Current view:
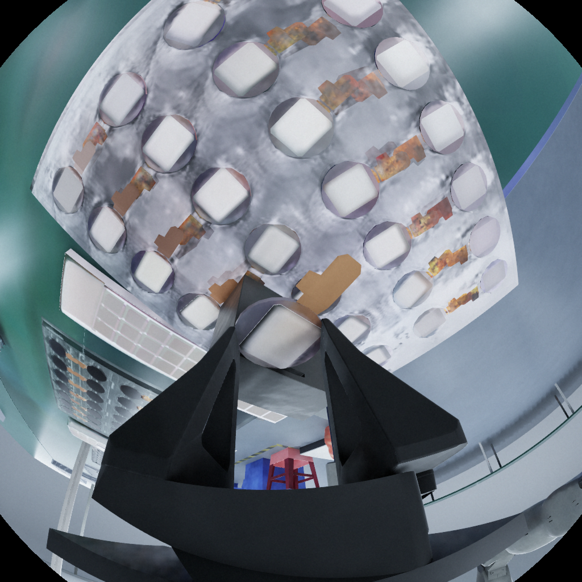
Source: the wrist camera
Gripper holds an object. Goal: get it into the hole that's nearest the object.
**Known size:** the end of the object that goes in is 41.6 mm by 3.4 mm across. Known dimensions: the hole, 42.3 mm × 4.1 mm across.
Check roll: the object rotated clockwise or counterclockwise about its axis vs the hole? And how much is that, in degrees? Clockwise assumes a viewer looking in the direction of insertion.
1.7° clockwise

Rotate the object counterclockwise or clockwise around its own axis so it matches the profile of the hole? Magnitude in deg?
1.7° counterclockwise

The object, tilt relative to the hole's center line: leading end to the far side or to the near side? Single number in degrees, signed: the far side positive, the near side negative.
0.2

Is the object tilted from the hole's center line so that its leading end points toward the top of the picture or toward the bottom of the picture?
Down

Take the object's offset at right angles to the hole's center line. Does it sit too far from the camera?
No.

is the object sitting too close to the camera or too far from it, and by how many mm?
too close to the camera, 19.7 mm
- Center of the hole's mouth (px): (276, 364)
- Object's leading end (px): (255, 362)
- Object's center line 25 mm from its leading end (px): (284, 331)
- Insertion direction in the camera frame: [-0.61, 0.67, 0.42]
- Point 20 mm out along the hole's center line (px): (298, 344)
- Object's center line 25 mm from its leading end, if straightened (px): (285, 333)
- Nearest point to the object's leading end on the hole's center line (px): (283, 357)
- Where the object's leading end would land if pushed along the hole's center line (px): (249, 368)
